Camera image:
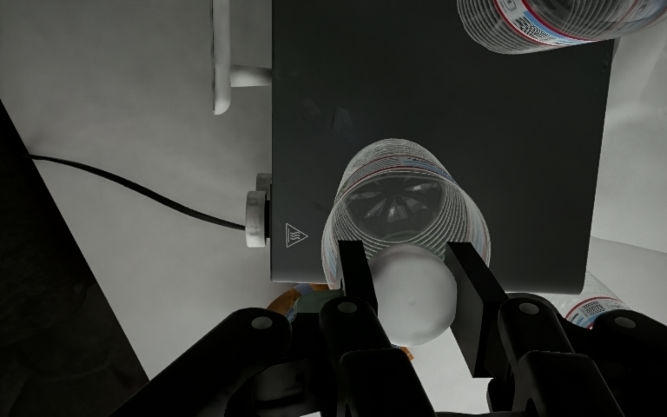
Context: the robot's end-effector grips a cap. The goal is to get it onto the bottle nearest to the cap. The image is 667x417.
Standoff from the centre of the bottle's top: 12 mm
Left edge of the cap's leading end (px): [357, 297]
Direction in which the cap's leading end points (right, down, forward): [-0.06, -0.17, 0.98]
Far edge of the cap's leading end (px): [410, 333]
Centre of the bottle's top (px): [411, 287]
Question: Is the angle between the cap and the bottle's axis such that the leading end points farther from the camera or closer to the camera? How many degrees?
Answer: Farther, 1°
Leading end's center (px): [404, 289]
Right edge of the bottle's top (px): [456, 281]
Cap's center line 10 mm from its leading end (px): [410, 300]
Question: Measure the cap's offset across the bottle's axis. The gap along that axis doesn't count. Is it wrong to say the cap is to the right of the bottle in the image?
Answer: Yes
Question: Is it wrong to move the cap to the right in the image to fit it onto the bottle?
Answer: No
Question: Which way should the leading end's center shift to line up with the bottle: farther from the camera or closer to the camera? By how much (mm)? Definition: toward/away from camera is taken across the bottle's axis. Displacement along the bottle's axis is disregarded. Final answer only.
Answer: Farther, 4 mm
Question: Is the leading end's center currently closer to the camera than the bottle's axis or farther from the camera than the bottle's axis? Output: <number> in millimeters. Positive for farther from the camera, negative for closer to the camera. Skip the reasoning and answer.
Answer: -4
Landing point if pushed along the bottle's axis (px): [402, 275]
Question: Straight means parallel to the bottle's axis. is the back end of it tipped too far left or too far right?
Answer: right
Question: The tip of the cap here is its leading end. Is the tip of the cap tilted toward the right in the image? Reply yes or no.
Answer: no
